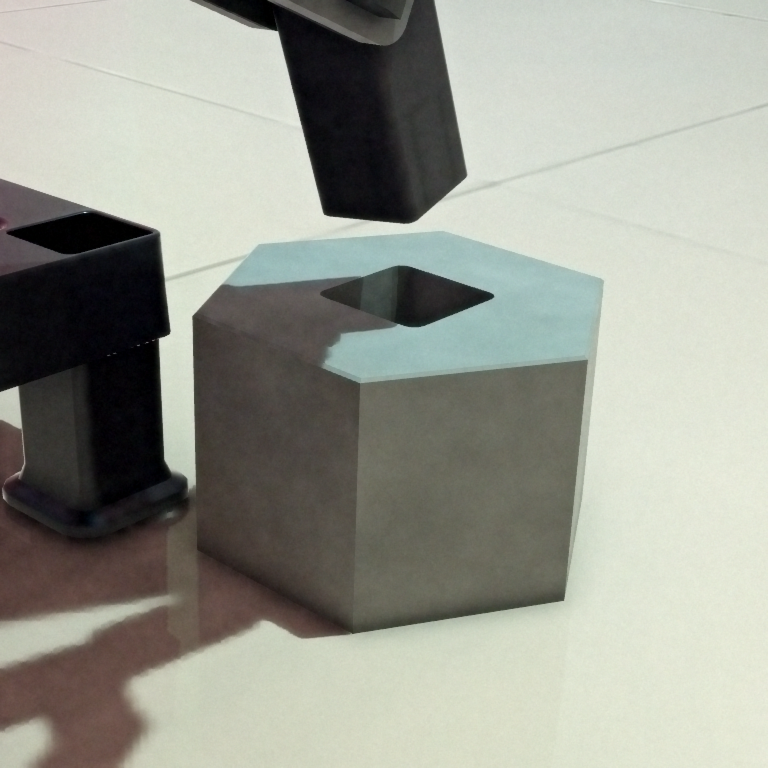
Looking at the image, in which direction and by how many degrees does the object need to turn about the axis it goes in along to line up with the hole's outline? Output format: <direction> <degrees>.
clockwise 8

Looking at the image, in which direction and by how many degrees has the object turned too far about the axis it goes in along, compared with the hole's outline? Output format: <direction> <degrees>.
counterclockwise 8

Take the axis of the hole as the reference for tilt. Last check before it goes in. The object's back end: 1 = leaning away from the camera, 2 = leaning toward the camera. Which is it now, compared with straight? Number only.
2

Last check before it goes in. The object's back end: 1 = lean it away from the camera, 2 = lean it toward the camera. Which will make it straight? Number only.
1

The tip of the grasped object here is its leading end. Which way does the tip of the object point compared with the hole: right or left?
Right

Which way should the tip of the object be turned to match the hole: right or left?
Left

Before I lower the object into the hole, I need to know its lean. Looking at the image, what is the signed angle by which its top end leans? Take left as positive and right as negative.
13°

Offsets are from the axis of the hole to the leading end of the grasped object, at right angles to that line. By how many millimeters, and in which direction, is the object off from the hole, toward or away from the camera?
3.5 mm toward the camera

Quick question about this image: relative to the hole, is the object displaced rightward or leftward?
It's displaced leftward.

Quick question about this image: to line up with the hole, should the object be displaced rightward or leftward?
It should be displaced rightward.
